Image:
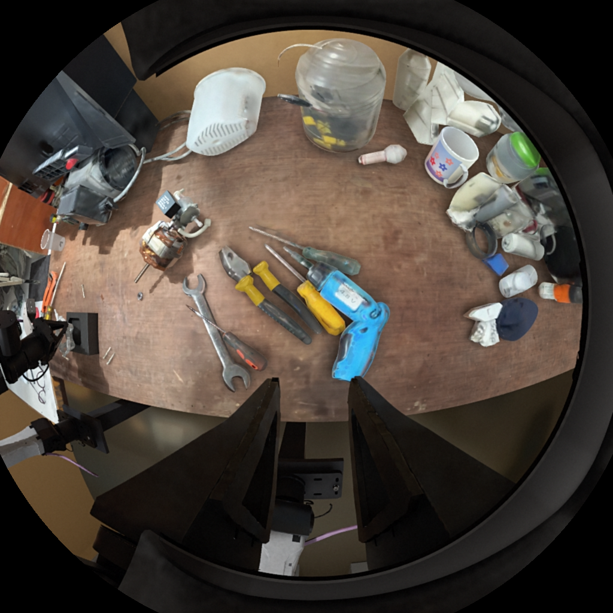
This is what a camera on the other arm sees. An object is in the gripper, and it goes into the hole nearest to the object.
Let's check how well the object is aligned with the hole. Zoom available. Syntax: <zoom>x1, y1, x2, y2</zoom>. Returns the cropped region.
<zoom>0, 290, 100, 390</zoom>
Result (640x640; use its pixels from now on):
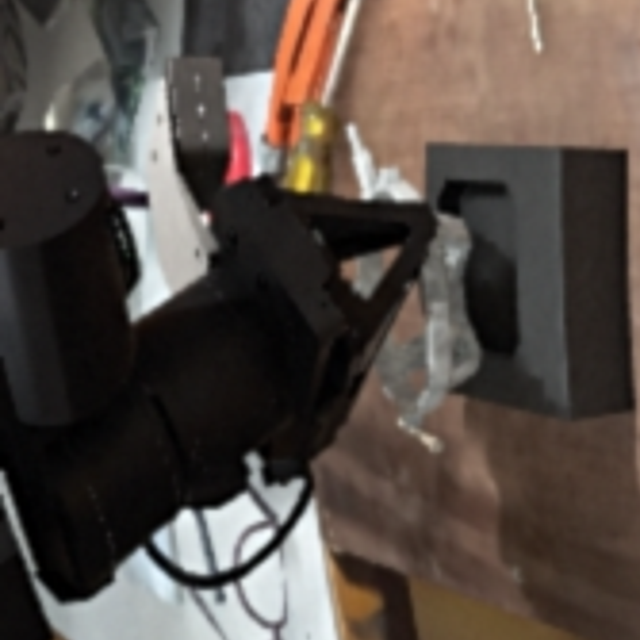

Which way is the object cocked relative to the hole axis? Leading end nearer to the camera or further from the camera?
Nearer

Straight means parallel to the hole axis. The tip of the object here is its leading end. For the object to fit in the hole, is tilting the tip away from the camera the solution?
Yes

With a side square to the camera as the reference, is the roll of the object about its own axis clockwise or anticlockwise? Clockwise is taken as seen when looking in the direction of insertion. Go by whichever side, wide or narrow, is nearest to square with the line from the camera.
Clockwise

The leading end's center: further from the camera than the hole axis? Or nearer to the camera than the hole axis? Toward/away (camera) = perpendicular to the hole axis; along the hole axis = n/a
Further

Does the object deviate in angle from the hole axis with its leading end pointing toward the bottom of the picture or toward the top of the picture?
Up
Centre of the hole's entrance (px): (476, 268)
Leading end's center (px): (449, 291)
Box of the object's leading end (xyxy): [419, 213, 484, 374]
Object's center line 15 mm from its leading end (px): (419, 295)
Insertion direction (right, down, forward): [0.02, 0.04, 1.00]
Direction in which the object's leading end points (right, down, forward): [0.15, -0.03, 0.99]
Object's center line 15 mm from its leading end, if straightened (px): (421, 293)
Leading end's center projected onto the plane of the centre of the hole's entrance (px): (463, 290)
